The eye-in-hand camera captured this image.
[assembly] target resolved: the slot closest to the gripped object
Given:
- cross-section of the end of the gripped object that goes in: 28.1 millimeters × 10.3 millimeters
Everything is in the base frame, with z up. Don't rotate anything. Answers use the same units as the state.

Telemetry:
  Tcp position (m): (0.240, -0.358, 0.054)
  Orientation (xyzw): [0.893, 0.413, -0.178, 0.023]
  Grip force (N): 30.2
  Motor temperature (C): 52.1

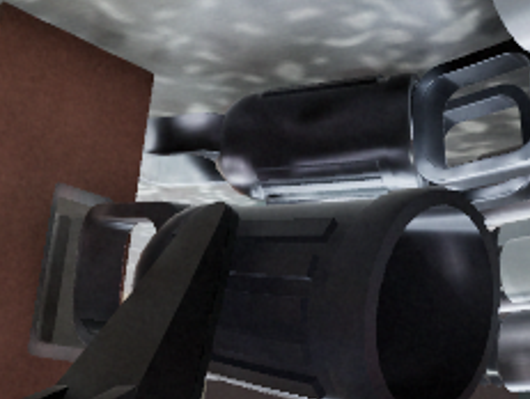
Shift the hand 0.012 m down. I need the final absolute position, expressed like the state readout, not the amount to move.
(0.240, -0.358, 0.042)
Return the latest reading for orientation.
[0.893, 0.413, -0.178, 0.023]
